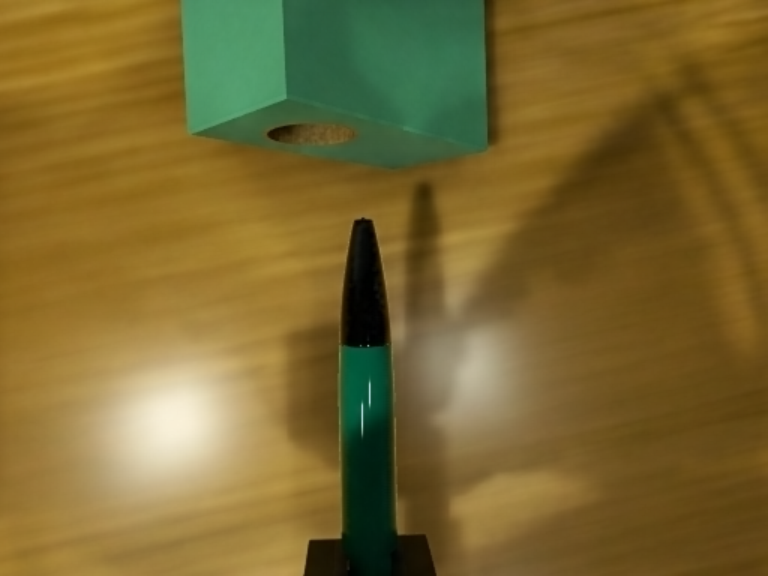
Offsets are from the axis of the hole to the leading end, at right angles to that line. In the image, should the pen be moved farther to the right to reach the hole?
No

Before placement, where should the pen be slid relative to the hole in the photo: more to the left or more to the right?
It should be slid more to the left.

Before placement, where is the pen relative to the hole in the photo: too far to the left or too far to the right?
It's too far to the right.

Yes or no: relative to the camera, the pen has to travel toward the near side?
No

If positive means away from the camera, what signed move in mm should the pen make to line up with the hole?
+4.8 mm
